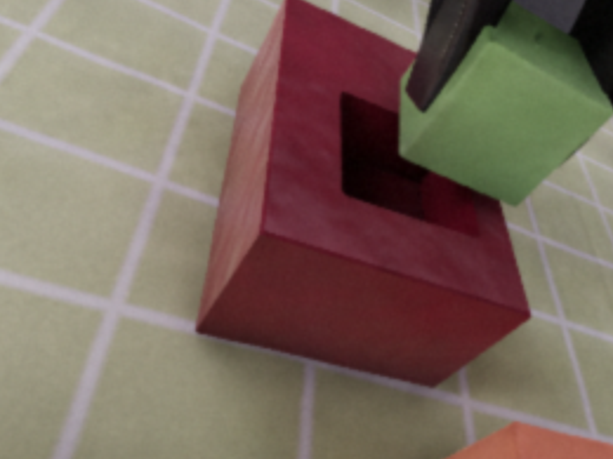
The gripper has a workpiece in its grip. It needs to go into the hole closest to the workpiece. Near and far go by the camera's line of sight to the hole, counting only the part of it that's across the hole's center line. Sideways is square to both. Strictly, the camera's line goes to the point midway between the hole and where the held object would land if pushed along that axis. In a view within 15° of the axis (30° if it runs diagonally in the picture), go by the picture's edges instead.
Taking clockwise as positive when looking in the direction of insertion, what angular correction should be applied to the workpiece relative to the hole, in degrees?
-6°
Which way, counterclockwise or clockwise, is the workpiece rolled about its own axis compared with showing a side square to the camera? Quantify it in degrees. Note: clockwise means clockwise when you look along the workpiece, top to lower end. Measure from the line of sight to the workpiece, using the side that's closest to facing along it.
27 degrees counterclockwise
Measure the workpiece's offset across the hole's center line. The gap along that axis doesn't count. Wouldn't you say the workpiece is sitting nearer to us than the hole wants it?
No
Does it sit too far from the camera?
Yes.
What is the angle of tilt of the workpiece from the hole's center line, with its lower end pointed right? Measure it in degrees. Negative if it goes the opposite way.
0
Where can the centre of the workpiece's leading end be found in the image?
[456, 140]
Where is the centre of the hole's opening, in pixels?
[408, 162]
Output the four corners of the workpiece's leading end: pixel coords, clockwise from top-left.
[400, 76], [501, 128], [518, 211], [399, 155]
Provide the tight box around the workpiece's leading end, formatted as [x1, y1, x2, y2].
[399, 76, 518, 211]
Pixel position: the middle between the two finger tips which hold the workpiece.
[476, 130]
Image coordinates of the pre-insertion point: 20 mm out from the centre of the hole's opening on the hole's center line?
[454, 106]
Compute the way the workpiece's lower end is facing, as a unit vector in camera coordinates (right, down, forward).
[-0.48, 0.63, 0.61]
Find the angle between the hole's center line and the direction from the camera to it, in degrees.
57
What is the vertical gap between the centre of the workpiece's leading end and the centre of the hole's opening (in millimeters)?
4.8
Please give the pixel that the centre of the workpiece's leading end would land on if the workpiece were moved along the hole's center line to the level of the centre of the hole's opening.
[445, 152]
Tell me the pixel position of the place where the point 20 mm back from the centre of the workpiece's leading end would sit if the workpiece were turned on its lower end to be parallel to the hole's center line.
[503, 86]
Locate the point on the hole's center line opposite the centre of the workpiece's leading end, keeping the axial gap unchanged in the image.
[419, 150]
